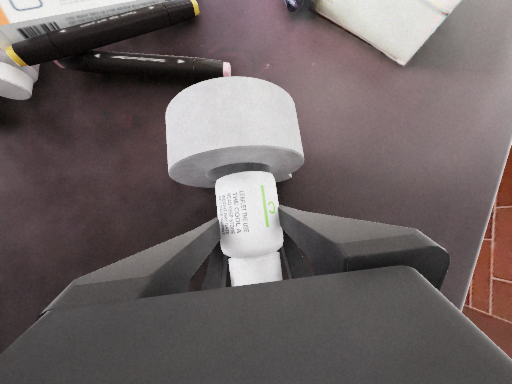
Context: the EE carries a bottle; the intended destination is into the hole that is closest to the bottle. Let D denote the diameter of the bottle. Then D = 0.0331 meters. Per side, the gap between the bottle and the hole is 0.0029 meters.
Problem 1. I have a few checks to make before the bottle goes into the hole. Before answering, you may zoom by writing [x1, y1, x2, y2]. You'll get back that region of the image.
[150, 110, 370, 330]
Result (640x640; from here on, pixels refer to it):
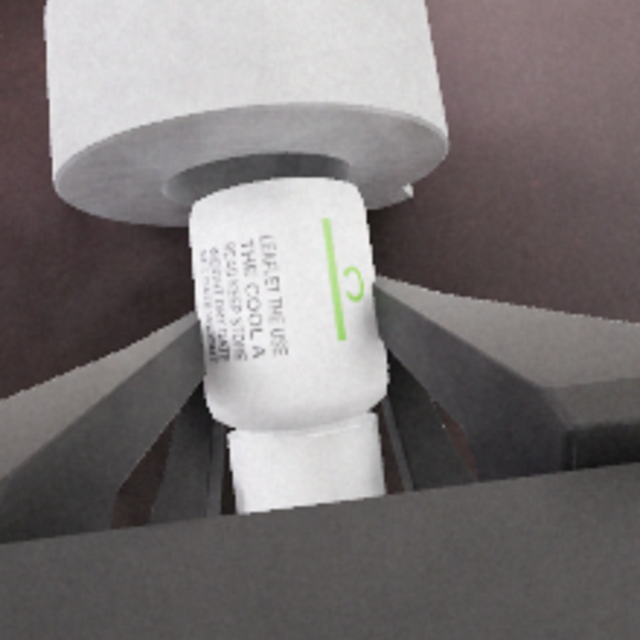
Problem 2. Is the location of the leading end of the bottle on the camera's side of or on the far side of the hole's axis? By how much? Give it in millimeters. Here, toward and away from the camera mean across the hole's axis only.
Camera's side, 7 mm
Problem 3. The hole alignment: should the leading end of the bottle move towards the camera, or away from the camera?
Away
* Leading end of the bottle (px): (275, 199)
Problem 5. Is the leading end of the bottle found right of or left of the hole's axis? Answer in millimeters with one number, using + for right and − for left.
+3
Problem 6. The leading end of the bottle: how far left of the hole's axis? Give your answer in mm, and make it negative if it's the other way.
-3
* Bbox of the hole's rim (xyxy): [161, 152, 353, 208]
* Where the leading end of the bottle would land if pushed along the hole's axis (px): (272, 173)
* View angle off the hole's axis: 74 degrees
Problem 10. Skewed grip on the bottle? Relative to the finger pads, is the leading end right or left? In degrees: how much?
0 degrees
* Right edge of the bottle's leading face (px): (357, 189)
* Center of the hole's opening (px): (259, 184)
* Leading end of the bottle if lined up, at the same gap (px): (262, 208)
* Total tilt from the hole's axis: 0 degrees
